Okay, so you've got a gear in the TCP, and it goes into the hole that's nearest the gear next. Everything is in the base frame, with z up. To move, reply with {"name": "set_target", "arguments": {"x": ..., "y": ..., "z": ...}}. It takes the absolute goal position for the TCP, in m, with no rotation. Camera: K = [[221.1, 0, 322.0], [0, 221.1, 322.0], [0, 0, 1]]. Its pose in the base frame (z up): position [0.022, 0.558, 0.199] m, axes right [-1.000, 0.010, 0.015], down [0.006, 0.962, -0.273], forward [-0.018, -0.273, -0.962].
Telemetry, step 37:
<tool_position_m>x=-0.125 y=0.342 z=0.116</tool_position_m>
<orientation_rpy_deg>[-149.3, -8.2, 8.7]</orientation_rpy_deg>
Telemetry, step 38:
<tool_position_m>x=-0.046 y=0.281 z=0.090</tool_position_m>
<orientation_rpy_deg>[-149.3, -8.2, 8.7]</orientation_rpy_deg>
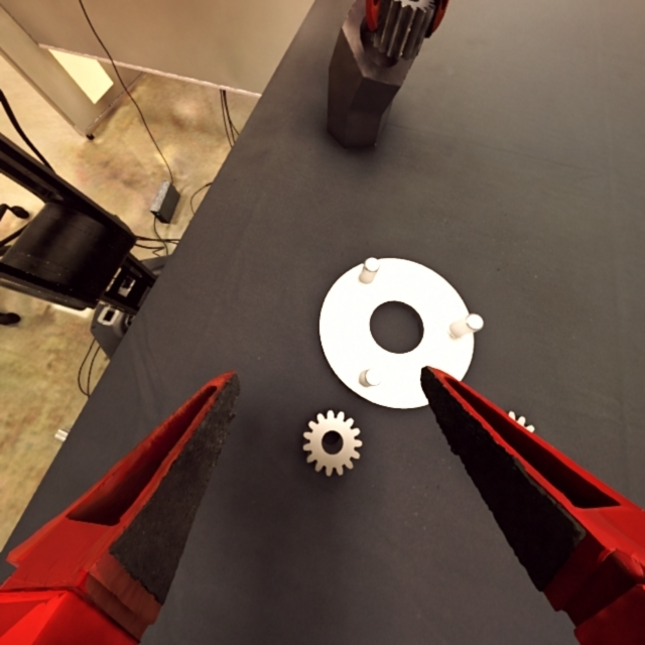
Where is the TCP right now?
x=-0.046 y=0.281 z=0.090

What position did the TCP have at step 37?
x=-0.125 y=0.342 z=0.116
